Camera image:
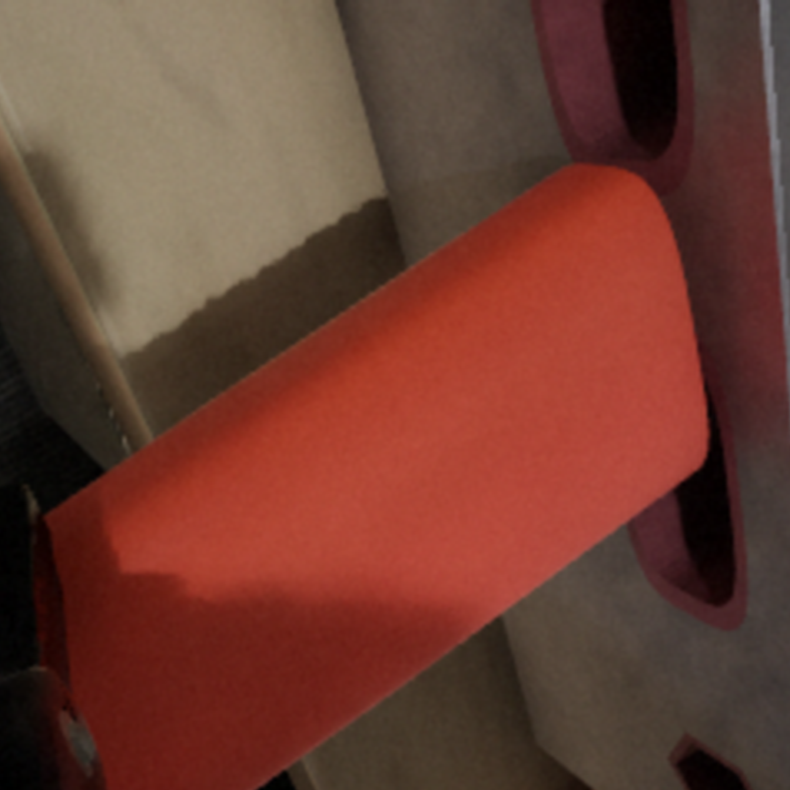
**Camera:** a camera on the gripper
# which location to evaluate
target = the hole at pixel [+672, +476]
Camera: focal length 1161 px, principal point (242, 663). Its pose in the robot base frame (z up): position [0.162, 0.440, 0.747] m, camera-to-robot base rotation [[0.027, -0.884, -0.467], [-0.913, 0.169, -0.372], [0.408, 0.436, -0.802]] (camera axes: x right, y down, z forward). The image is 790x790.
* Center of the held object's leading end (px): (634, 325)
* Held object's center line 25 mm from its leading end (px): (471, 438)
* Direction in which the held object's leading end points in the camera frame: [0.81, -0.57, 0.16]
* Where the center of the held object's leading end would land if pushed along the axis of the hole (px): (663, 309)
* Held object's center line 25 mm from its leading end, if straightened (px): (462, 425)
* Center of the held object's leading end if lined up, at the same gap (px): (646, 492)
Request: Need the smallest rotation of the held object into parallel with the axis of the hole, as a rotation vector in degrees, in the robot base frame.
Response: [-3, -1, -3]
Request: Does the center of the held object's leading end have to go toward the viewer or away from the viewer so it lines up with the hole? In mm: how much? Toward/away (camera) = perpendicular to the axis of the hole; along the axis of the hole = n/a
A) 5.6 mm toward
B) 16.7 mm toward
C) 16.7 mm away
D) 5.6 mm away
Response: C
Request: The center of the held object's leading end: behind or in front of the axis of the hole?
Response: In front
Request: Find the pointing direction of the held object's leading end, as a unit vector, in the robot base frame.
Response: [0.45, -0.89, -0.05]
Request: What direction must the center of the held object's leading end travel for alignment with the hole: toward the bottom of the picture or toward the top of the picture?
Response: Down
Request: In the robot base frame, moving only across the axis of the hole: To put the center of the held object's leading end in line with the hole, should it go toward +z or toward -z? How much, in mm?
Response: 2.9 mm -z
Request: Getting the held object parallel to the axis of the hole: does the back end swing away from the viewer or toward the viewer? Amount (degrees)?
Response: 1° away
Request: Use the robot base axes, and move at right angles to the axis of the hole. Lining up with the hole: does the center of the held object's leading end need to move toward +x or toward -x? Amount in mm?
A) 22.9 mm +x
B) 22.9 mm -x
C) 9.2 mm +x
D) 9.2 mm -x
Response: B
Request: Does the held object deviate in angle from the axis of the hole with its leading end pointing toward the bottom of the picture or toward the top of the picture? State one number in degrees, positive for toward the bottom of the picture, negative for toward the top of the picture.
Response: -4
